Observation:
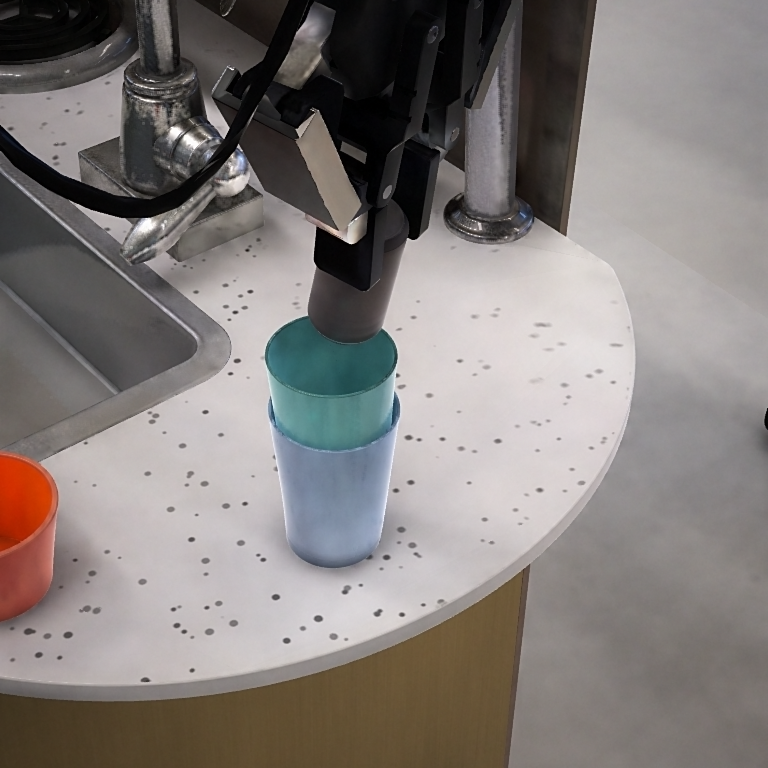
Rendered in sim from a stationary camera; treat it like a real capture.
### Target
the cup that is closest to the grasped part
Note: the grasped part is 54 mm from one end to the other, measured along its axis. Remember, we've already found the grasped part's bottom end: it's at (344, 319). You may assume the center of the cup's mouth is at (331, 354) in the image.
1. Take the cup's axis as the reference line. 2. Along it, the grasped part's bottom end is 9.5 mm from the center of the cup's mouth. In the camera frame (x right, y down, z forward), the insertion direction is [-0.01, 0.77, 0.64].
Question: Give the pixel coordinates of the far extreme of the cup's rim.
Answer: (331, 315)
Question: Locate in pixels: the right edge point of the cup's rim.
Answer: (395, 354)
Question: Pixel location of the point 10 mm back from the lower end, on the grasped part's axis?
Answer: (348, 301)
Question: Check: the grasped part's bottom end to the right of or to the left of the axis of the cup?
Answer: Right
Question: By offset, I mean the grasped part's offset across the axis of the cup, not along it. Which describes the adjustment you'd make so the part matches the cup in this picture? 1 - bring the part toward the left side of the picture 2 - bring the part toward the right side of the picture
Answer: 1
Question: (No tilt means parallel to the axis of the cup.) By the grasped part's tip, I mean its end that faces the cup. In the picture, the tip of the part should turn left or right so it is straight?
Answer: right
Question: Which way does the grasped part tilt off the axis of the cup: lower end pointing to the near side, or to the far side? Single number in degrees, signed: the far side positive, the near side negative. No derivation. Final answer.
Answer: +12
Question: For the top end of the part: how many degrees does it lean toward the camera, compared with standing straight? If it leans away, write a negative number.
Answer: +12°
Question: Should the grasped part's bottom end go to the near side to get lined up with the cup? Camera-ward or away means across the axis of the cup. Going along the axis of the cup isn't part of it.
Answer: Yes
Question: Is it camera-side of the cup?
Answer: No.
